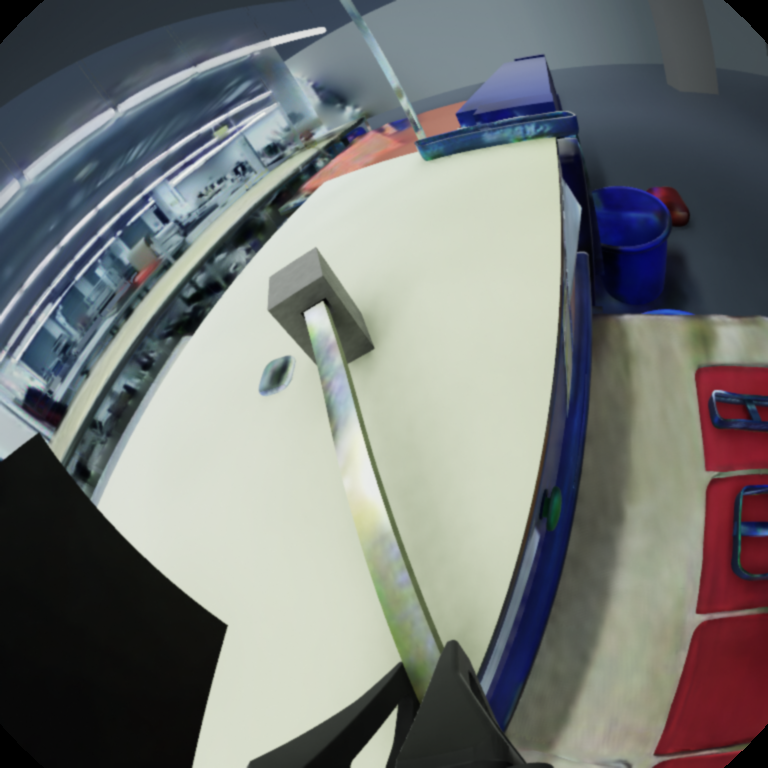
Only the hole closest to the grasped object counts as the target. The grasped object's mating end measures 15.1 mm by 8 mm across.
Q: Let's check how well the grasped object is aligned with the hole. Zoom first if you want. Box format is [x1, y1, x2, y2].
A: [270, 250, 380, 360]
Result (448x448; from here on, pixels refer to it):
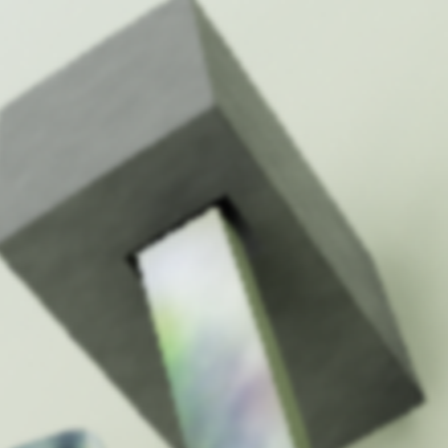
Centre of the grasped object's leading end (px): x=188, y=245
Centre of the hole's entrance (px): x=195, y=253
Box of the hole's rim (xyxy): [123, 194, 267, 310]
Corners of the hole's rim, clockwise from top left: x=123, y=257, x=225, y=194, x=267, y=250, x=166, y=310
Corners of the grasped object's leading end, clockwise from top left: x=137, y=253, x=216, y=206, x=239, y=238, x=162, y=284
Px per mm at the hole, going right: 5.9
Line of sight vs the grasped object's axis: 38°
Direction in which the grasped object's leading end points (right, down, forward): [-0.31, -0.73, 0.60]
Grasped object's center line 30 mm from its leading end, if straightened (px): x=207, y=350
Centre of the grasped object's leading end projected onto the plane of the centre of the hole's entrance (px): x=184, y=223

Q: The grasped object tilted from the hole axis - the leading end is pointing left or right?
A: Left

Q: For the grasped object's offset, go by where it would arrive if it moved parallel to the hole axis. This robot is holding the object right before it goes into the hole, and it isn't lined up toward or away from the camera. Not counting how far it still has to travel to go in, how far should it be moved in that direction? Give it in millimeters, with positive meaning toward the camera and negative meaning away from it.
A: -6.1 mm

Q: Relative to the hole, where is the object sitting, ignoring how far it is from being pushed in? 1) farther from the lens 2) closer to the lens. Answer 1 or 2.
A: 2

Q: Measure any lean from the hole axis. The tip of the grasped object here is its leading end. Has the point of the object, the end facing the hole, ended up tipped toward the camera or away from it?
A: Toward the camera

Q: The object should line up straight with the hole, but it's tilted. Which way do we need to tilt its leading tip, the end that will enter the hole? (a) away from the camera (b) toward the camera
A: a
